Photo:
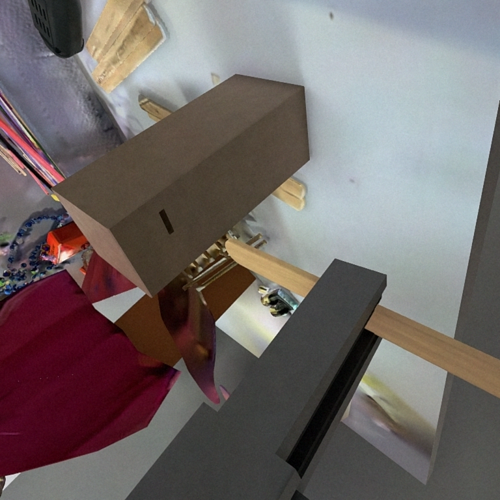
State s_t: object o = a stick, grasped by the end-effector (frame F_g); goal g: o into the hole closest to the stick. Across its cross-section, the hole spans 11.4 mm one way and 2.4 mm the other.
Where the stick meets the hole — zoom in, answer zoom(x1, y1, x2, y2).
zoom(130, 130, 340, 340)
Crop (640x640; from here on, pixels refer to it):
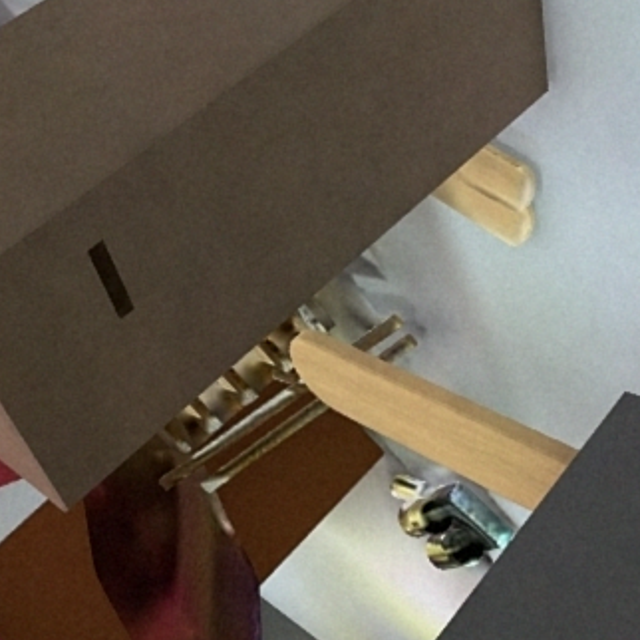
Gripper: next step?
Swing the stick's back end 2.6 degrees toward the bottom of the picture and 4.3 degrees to the far side, pivoting on its leading end. Move the stick 3 mm toward the bottom of the picture and 5 mm to the near side. Then push it straight in.
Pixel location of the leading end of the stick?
[296, 357]
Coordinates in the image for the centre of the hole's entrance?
[111, 280]
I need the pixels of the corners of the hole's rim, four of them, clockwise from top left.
[86, 251], [102, 239], [134, 308], [120, 320]
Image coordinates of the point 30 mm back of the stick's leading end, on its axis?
[509, 461]
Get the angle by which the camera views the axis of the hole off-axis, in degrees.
42.8 degrees
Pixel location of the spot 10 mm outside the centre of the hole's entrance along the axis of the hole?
[163, 311]
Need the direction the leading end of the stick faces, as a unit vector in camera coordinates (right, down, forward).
[-0.71, -0.33, 0.62]
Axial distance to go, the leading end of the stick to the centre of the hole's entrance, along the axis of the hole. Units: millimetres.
26 mm
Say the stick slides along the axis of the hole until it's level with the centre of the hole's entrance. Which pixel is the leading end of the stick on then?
[150, 274]
